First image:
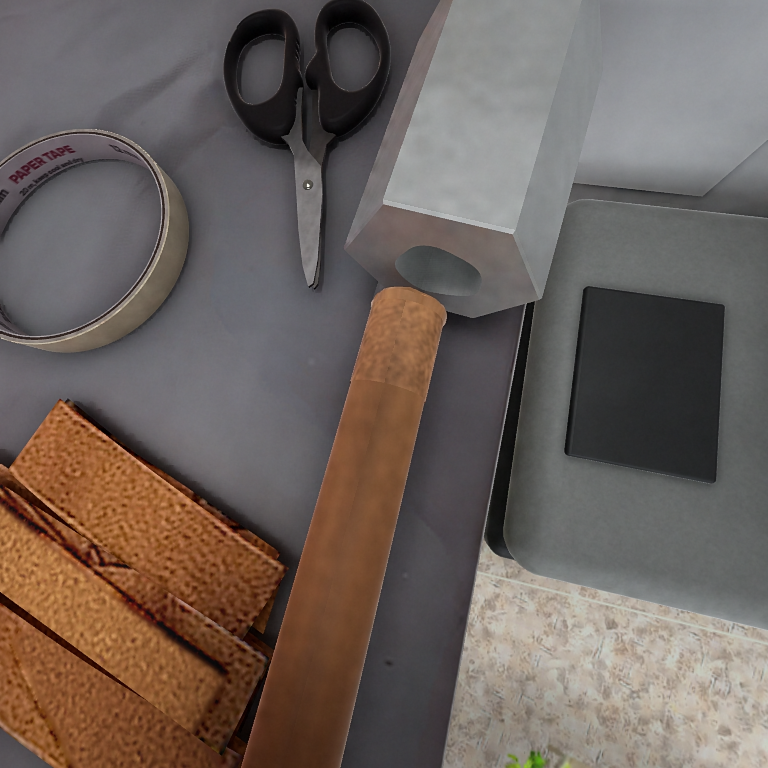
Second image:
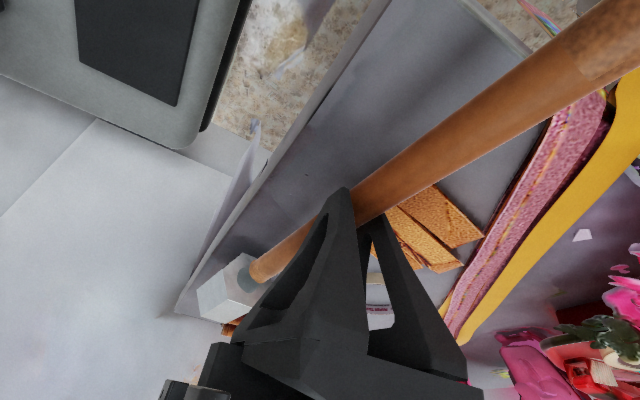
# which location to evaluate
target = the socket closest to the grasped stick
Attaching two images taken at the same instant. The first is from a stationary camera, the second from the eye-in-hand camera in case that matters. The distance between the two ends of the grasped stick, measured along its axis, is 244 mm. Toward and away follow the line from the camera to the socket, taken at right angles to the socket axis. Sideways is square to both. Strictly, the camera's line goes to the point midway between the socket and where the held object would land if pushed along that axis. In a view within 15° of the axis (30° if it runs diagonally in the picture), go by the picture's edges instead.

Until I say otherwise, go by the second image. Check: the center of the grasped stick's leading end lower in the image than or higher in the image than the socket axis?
higher
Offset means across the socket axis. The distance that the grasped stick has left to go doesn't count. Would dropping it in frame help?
Yes
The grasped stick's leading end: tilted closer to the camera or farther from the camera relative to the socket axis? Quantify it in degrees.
farther, 6°
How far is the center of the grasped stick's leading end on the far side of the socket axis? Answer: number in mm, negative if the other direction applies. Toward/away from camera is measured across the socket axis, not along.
8.8
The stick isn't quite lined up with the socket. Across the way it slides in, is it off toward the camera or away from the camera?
away
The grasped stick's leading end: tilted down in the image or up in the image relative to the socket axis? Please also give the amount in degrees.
0°
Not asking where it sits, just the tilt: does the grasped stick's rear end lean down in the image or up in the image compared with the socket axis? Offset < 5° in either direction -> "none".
none
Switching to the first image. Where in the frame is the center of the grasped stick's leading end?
(409, 305)
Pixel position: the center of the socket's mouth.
(438, 274)
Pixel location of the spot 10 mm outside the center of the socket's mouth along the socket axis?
(425, 314)
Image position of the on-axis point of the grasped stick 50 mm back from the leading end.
(356, 512)
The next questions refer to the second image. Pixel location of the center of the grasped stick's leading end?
(259, 271)
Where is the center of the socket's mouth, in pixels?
(248, 279)
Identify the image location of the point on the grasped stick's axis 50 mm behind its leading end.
(287, 253)
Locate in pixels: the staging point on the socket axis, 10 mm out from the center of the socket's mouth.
(254, 275)
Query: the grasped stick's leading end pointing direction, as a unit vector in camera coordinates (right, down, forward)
[-0.52, 0.42, 0.74]
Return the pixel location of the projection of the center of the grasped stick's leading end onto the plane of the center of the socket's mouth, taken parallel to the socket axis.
(256, 273)
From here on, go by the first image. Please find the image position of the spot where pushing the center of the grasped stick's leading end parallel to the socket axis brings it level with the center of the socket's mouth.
(416, 283)
